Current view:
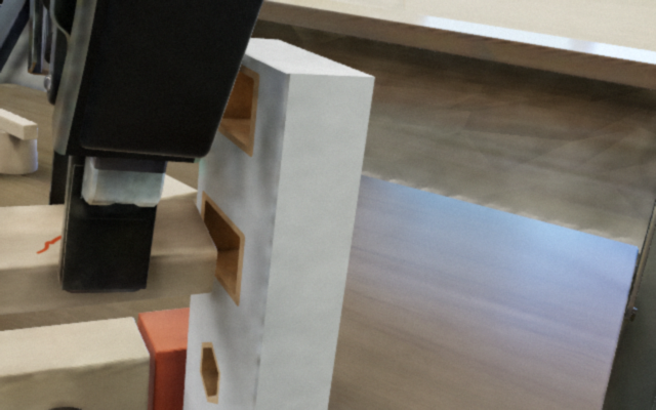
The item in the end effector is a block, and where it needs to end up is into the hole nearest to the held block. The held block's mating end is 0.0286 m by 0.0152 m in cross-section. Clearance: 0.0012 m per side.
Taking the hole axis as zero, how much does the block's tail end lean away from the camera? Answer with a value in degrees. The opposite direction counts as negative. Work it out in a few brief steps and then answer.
If it were straight, the block would be seen about 73° from end-on
It's seen about 75° from end-on
Its tail end leans 75 - 73 = 2° further from the camera, so its leading end points nearer to the camera
Answer: 2
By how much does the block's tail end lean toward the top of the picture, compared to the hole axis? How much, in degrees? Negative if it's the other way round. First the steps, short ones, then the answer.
Leading end at (202, 244)
50 mm back along its center line: (20, 257)
If it were straight, that would be at (20, 256)
The difference has a component of 0.8 px toward the bottom of the picture
At about 3.75 px/mm, that's 0.8 / 3.75 = 0.2 mm
Its tail end leans asin(0.2 / 50) = 0° that way
Answer: 0
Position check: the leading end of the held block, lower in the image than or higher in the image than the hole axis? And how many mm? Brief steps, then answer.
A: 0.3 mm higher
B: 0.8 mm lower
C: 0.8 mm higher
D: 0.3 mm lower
Leading end at (202, 244), hole at (219, 245)
Gap along the axis ≈ 2.9 mm
Pushed straight in, it lands at (212, 243)
Its miss has a component of 2.6 px toward the top of the picture
Scale that way ≈ 3.39 px/mm
Offset = 2.6 / 3.39 = 0.8 mm
Answer: C
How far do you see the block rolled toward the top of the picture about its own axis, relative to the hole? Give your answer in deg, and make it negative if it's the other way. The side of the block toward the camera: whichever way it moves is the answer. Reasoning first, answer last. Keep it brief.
Across its leading end, its midline runs from (200, 264) to (205, 222)
Matched to the hole, that would run from (201, 267) to (204, 220)
So it's rolled about 12° toward the bottom of the picture
Answer: -12
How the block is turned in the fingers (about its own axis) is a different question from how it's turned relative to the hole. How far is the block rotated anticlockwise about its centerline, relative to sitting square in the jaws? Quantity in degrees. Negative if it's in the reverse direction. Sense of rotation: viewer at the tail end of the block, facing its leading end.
-11
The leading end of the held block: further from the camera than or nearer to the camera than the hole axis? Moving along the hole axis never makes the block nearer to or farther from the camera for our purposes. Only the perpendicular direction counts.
further
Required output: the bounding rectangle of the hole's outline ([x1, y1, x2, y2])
[201, 199, 240, 296]
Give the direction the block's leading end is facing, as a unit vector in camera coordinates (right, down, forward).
[0.90, -0.05, 0.43]
